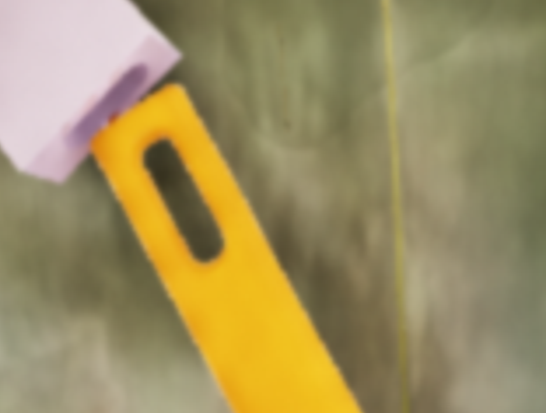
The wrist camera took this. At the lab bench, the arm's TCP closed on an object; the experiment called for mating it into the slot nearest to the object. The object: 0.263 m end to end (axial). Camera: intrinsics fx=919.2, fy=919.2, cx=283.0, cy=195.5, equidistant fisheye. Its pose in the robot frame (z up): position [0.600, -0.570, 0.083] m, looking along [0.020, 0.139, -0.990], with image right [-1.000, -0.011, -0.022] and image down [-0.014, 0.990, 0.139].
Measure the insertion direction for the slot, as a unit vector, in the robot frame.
[0.67, -0.64, -0.38]
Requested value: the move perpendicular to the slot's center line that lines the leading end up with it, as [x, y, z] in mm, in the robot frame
[2.7, 1.0, 3.1]
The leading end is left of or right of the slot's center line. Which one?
Right
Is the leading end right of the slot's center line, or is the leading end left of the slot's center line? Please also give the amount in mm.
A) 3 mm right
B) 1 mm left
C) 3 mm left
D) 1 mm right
A
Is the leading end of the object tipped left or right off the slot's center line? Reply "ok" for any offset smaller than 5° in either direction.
Right
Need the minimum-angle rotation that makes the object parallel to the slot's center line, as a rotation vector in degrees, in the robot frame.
[6, -2, 13]
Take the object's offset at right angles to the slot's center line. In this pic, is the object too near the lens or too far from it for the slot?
Too far
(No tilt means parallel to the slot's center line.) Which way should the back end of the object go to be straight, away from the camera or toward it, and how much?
Toward the camera, 5 degrees.
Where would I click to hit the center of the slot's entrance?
[106, 107]
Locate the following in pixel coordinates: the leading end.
[131, 110]
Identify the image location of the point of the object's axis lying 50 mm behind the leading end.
[257, 342]
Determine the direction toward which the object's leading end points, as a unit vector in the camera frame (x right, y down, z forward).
[-0.49, -0.84, 0.22]
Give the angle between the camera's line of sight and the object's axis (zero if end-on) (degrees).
68°
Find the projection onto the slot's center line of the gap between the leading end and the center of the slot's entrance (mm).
3 mm
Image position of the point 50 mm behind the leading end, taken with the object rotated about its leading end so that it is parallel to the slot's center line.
[306, 302]
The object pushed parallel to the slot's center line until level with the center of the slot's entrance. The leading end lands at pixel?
[123, 101]
